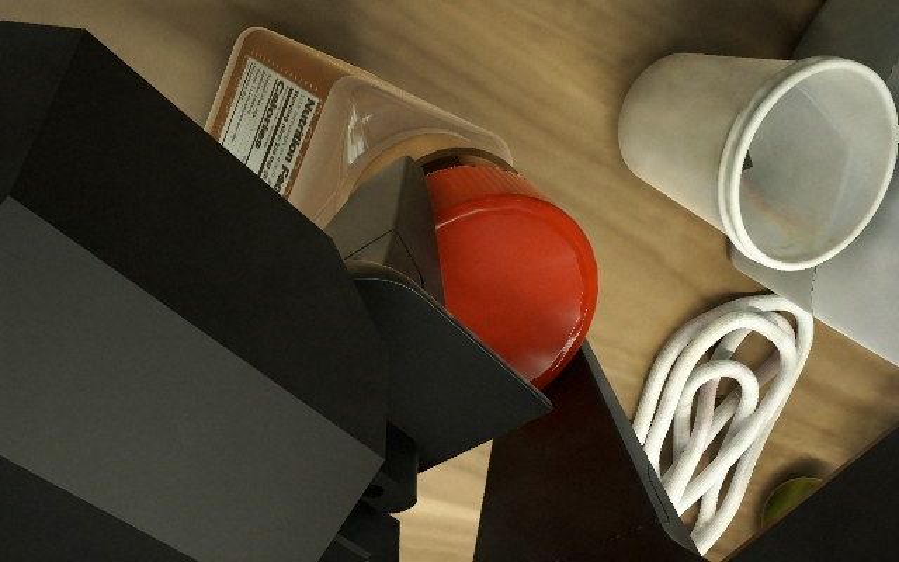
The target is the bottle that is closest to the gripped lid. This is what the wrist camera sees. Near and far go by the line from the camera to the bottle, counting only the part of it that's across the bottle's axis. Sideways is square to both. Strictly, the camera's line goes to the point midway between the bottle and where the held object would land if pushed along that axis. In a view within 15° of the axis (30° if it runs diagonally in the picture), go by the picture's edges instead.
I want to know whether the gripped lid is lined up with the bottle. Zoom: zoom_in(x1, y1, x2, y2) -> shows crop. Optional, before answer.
zoom_in(230, 70, 630, 470)
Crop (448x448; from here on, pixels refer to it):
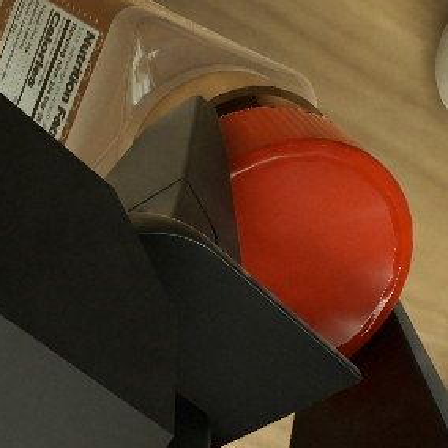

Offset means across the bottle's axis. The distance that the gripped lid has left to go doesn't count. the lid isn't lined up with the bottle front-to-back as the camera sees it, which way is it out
forward, toward the camera

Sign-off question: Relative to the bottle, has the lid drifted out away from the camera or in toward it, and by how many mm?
In toward the camera, 1.6 mm

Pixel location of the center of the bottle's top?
[251, 189]

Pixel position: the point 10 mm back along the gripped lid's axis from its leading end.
[277, 260]

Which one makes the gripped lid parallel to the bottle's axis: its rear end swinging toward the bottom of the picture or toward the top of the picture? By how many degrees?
Up, 6.7°

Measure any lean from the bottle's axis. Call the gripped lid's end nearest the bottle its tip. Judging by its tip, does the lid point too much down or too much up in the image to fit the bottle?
up

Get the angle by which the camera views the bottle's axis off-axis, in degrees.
33.6°

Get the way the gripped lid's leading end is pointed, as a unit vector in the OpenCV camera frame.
[-0.36, -0.44, 0.82]

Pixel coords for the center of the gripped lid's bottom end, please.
[253, 232]

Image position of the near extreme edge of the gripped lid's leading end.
[156, 161]

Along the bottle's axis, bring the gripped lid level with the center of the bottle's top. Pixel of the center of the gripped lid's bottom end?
[225, 211]
